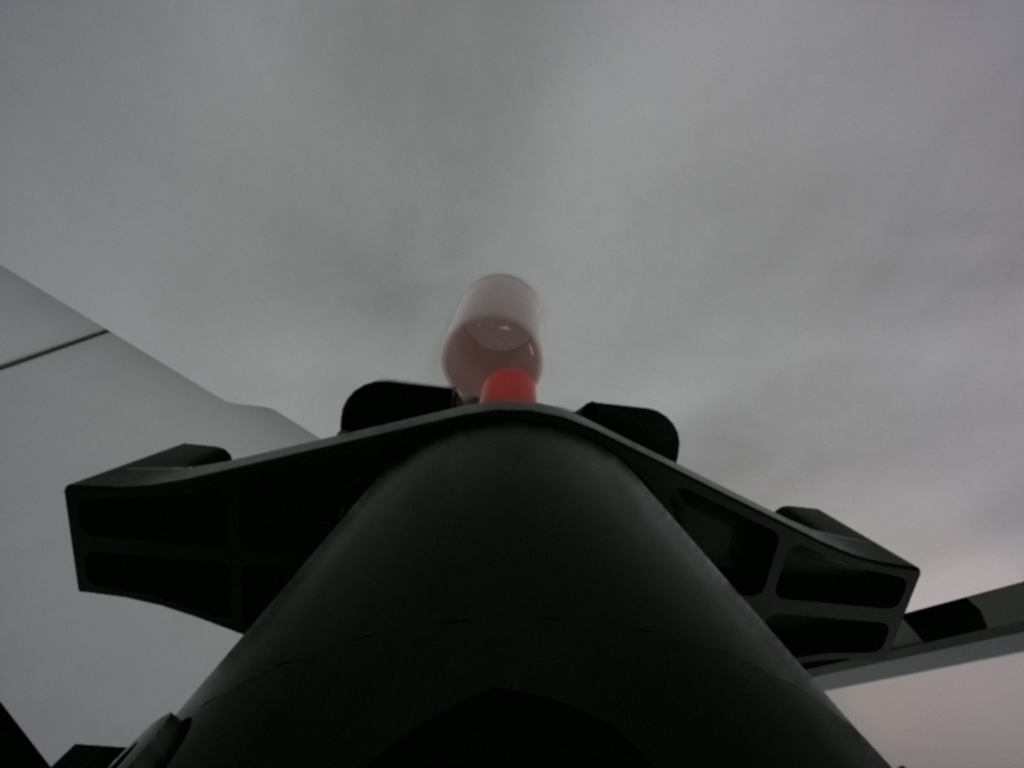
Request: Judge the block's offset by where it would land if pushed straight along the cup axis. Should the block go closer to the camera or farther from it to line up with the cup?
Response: Closer
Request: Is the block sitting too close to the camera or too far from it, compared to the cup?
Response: Too far
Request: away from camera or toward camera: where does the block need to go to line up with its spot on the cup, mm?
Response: toward camera, 2.3 mm
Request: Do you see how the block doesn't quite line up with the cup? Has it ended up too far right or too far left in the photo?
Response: It's ended up too far right.
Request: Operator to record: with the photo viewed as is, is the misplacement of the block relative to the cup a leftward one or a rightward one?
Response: Rightward
